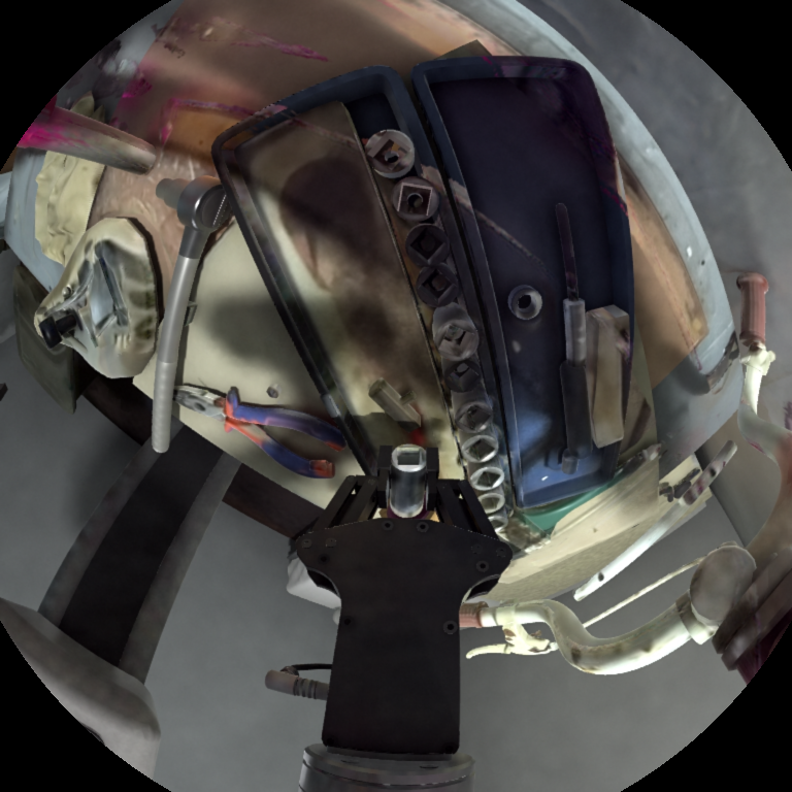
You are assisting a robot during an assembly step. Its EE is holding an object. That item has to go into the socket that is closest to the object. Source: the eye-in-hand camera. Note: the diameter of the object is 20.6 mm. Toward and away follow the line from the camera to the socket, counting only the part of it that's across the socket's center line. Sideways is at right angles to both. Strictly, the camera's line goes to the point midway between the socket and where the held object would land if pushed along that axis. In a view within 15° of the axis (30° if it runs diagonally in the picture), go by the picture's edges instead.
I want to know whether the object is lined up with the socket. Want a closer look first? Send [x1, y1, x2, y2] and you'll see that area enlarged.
[330, 420, 470, 560]
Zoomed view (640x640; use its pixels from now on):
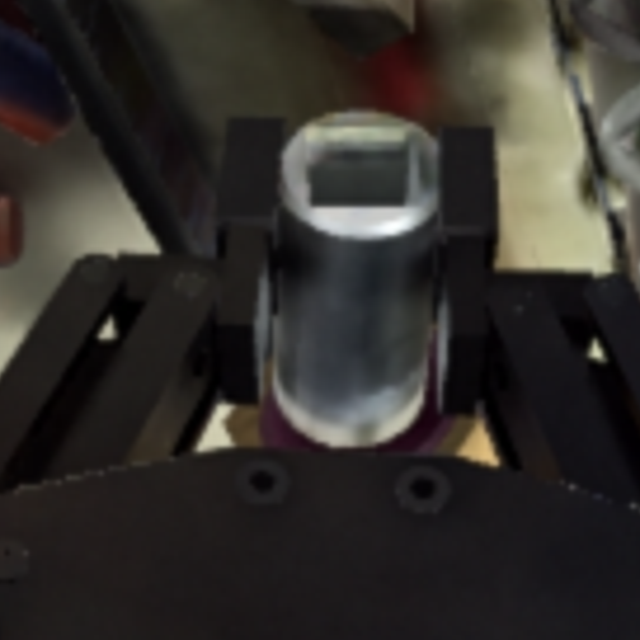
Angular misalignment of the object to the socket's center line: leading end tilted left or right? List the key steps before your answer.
Leading end at (349, 388)
30 mm back along its center line: (357, 250)
If it were straight, that would be at (266, 254)
The difference has a component of 79.3 px right
At about 7.98 px/mm, that's 79.3 / 7.98 = 9.9 mm
Its back end leans asin(9.9 / 30) = 19° that way, so its leading end points left
Answer: left
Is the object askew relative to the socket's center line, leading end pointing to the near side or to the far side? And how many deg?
far side, 12°
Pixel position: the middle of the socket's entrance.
(360, 402)
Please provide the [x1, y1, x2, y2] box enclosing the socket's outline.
[272, 327, 450, 481]
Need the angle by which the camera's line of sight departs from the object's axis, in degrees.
35°
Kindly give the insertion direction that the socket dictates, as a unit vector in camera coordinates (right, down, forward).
[0.37, 0.79, 0.50]
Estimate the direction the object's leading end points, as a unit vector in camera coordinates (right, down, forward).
[-0.01, 0.82, 0.57]
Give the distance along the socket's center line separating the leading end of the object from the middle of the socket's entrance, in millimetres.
3.9 mm
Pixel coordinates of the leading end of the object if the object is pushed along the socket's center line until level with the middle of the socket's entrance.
(358, 403)
